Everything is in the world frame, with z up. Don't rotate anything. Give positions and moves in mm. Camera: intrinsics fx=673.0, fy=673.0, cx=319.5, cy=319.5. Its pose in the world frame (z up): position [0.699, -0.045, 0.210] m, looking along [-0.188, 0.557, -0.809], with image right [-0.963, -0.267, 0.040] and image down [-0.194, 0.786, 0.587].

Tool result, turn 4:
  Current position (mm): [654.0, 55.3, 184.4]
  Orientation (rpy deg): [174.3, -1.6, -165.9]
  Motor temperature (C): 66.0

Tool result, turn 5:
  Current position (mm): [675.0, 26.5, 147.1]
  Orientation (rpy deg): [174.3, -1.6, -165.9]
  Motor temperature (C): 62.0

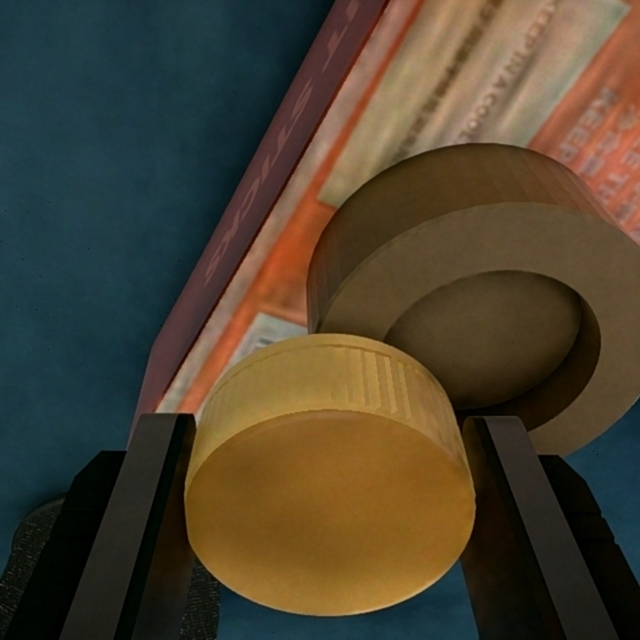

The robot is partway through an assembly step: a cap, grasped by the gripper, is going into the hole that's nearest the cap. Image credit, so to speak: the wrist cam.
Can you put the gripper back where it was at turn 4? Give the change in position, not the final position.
[-21.0, 28.8, 37.3]
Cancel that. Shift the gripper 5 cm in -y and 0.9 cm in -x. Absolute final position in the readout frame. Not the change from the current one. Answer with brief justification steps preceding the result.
Now at [675.0, 26.5, 147.1]
Move by [-9.0, -50.0, 0.0]
x: 675.0 - 9.0 = 666.0
y: 26.5 - 50.0 = -23.5
z: 147.1 + 0.0 = 147.1
Answer: [666.0, -23.5, 147.1]
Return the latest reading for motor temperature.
62.0 C
